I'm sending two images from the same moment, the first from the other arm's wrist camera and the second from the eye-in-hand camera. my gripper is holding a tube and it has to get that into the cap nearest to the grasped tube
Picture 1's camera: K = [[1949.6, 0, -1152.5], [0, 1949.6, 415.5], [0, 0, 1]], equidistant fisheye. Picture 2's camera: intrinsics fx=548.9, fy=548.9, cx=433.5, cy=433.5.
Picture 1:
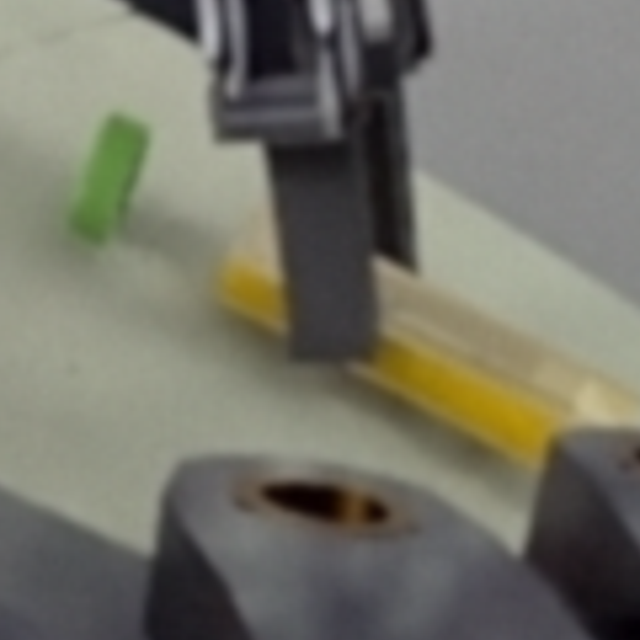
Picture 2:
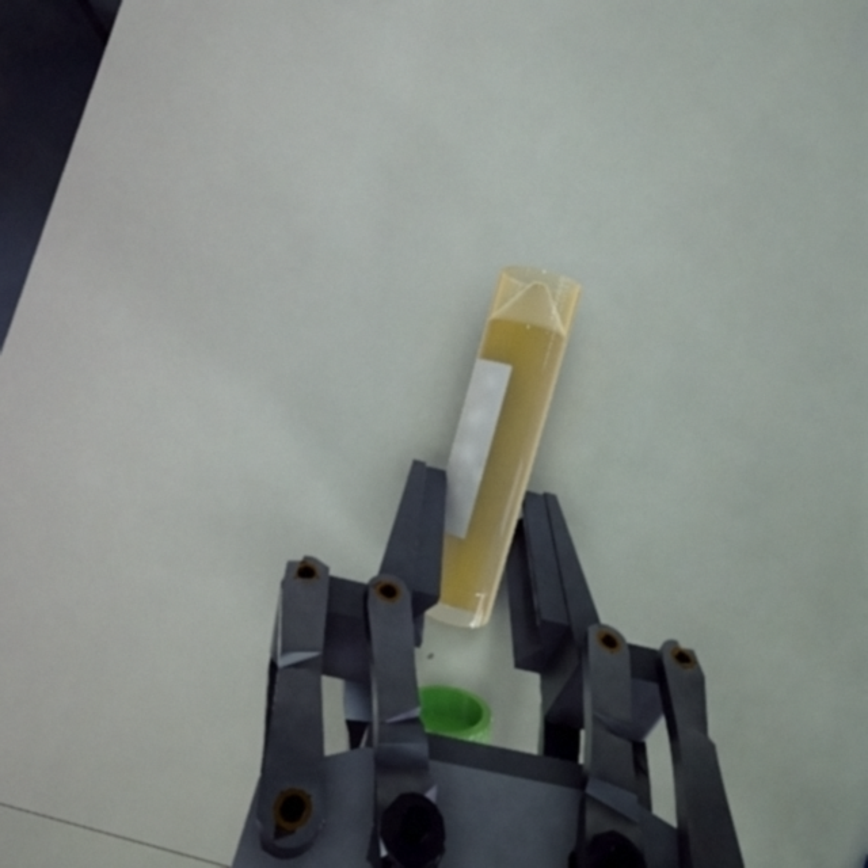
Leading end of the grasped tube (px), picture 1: (242,251)
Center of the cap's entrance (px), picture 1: (128,188)
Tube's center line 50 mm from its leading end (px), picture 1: (407,333)
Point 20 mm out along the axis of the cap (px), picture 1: (195,220)
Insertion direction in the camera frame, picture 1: [-0.70, -0.43, 0.57]
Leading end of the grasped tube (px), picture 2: (450,608)
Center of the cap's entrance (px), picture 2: (442,709)
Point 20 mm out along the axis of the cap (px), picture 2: (445,652)
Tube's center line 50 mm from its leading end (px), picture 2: (488,470)
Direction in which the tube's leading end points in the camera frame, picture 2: [-0.25, 0.96, 0.10]
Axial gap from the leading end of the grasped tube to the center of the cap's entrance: 34.7 mm
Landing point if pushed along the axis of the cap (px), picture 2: (443,706)
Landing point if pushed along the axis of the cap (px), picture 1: (126,195)

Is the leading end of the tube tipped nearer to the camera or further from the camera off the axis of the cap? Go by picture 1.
Further

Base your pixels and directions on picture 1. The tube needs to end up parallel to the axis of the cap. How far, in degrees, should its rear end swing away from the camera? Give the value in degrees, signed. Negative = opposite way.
+12

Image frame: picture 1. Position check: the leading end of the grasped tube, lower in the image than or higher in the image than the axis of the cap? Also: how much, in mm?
Lower, 1.9 mm

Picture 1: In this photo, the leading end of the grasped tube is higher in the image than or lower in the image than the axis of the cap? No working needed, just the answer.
Lower
